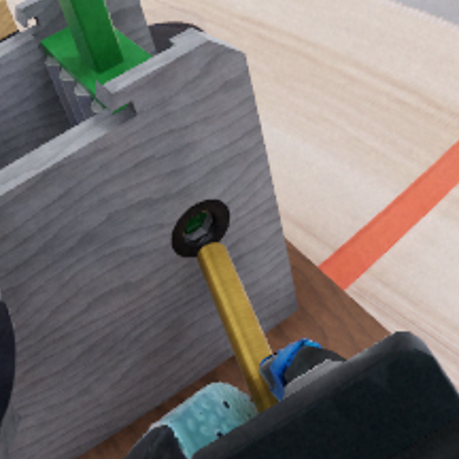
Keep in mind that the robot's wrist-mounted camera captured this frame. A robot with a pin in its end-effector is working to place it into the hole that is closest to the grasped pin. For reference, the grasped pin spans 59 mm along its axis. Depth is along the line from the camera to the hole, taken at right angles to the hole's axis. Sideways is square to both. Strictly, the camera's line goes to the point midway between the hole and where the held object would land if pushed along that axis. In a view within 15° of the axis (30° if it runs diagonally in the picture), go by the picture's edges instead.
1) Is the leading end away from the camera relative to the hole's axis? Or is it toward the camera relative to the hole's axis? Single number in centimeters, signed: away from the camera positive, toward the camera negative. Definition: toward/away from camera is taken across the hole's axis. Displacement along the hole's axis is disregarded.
0.31
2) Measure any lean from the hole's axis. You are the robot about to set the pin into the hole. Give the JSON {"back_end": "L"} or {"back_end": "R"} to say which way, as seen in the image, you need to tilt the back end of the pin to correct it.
{"back_end": "R"}
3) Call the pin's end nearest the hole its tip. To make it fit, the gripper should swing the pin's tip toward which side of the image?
Left
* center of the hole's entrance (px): [201, 228]
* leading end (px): [211, 252]
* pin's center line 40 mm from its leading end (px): [263, 378]
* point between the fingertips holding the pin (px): [269, 376]
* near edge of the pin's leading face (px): [204, 244]
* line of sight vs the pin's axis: 48.9 deg
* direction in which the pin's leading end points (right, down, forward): [-0.27, -0.62, 0.74]
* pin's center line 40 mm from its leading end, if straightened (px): [305, 355]
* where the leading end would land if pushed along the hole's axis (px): [199, 240]
